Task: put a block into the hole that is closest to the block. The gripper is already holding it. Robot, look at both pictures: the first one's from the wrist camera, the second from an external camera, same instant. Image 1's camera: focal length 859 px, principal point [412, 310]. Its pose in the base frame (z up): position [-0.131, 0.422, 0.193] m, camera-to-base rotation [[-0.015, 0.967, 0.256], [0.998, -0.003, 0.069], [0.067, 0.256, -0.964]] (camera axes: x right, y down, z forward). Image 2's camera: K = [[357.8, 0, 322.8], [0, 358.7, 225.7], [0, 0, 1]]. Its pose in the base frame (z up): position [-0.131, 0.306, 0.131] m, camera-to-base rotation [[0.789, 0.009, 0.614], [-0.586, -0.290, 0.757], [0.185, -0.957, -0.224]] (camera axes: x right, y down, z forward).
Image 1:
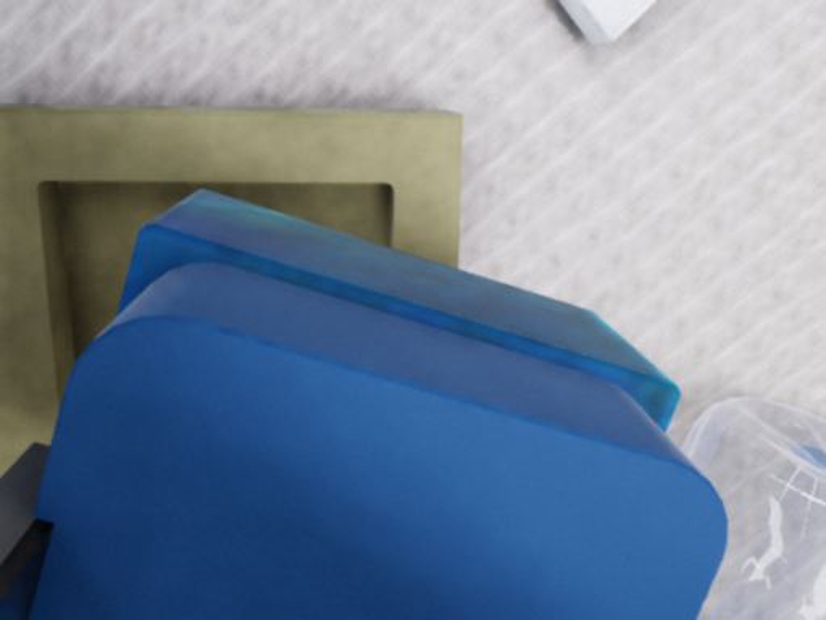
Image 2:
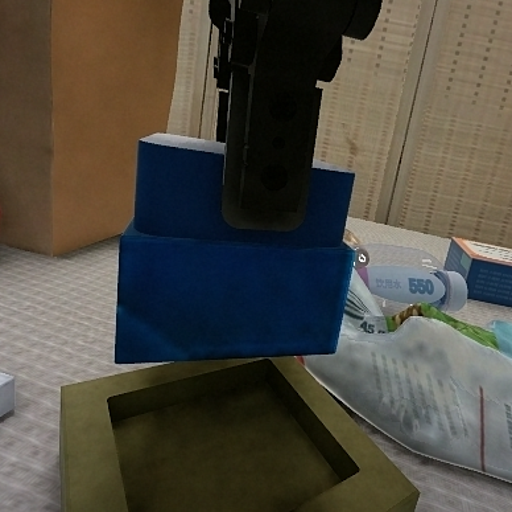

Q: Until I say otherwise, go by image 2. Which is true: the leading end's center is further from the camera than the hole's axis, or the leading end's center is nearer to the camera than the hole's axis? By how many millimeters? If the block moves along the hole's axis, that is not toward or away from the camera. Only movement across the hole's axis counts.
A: 22.7 mm further
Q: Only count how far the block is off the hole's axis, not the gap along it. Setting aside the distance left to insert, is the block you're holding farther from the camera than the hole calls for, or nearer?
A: Farther
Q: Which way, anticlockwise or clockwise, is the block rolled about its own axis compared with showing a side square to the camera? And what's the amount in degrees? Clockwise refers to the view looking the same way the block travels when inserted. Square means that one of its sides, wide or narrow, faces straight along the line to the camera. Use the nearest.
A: 8 deg anticlockwise
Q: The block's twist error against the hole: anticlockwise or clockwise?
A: The twist error is clockwise.
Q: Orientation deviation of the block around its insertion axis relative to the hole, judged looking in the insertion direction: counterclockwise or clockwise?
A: clockwise
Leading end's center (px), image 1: [342, 443]
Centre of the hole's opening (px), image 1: [225, 350]
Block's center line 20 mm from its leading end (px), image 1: [341, 500]
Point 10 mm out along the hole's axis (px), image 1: [217, 366]
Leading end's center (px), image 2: [228, 306]
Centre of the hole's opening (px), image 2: [229, 432]
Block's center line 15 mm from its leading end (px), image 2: [232, 269]
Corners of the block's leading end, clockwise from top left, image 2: [145, 270], [290, 275], [337, 354], [113, 364]
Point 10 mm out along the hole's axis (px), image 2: [232, 408]
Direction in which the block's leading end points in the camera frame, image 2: [-0.17, 0.96, 0.23]
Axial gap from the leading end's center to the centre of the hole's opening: 35.1 mm
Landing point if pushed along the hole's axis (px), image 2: [217, 386]
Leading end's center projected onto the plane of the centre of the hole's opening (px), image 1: [344, 371]
